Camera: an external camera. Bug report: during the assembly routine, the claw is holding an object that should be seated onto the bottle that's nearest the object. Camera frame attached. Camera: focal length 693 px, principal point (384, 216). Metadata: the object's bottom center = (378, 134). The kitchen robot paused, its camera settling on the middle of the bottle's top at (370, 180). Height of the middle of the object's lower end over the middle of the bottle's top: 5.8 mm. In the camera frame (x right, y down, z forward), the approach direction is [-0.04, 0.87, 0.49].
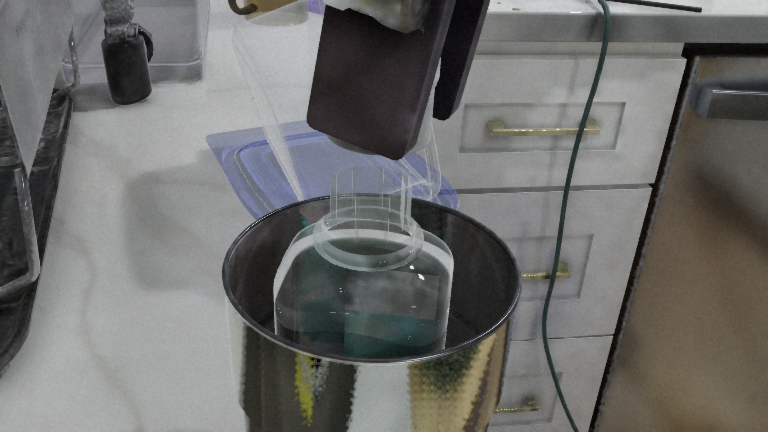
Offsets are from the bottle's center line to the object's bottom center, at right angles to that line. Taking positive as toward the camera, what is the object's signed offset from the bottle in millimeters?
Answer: -11.0 mm

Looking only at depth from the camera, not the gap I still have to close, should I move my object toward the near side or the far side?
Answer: Toward the near side.

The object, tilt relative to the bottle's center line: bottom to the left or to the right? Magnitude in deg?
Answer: Left, 2 deg

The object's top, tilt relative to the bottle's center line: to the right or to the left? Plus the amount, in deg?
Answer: Right, 2 deg
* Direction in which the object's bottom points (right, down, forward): [-0.07, 0.87, 0.49]
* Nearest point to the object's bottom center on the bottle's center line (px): (371, 155)
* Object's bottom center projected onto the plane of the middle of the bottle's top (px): (377, 158)
